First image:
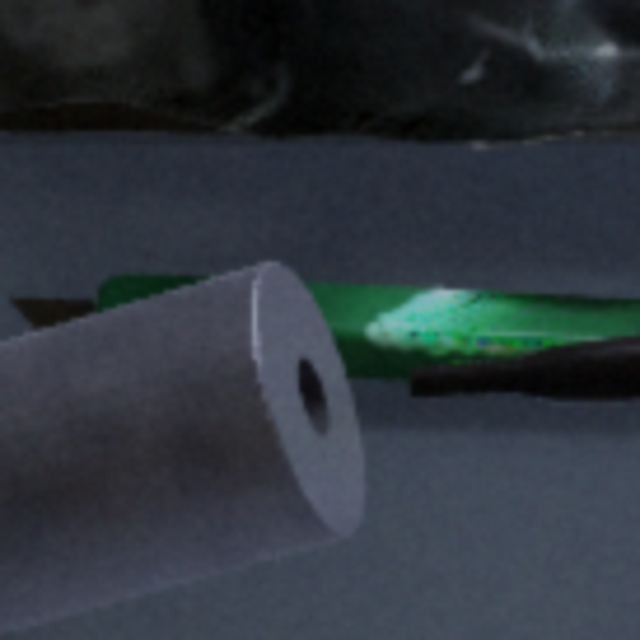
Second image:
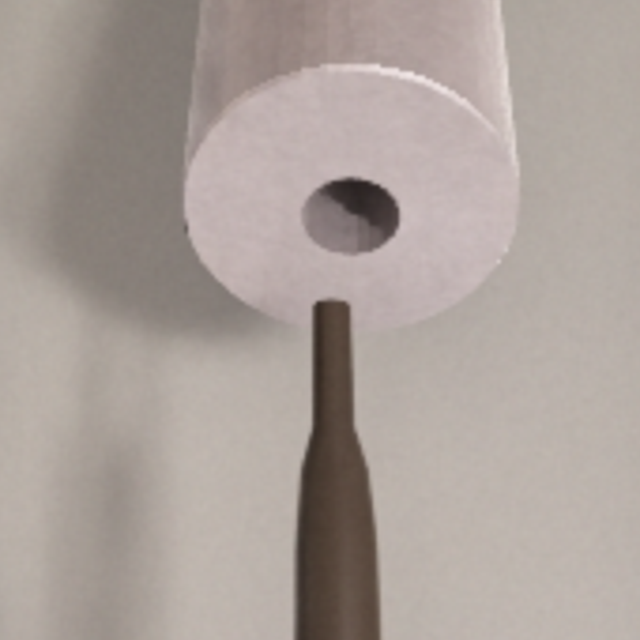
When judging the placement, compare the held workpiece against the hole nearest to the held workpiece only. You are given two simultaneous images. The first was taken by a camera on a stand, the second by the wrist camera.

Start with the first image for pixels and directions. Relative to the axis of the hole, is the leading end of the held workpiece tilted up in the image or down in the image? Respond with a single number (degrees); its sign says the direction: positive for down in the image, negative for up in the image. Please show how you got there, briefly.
Leading end at [409, 383]
20 mm back along its center line: [566, 373]
If it were straight, that would be at [560, 339]
The difference has a component of 34.3 px down in the image
At about 7.94 px/mm, that's 34.3 / 7.94 = 4.3 mm
Its rear end leans asin(4.3 / 20) = 12° that way, so its leading end points up in the image
Answer: -12
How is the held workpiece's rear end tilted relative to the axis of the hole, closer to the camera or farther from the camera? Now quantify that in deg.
13 degrees farther
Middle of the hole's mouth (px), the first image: [313, 397]
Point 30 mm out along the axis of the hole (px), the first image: [536, 333]
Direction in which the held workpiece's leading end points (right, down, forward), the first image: [-0.99, 0.05, -0.10]
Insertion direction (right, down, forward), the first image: [-0.95, 0.28, 0.12]
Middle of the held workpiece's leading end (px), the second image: [331, 307]
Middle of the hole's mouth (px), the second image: [350, 217]
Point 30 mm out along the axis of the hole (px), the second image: [351, 438]
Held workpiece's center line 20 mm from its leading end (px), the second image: [335, 494]
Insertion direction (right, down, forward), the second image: [-0.01, -0.86, 0.51]
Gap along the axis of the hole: 12.8 mm
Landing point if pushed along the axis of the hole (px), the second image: [332, 220]
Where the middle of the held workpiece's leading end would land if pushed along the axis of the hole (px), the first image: [314, 410]
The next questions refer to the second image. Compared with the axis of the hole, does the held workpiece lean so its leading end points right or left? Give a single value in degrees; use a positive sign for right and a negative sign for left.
-1
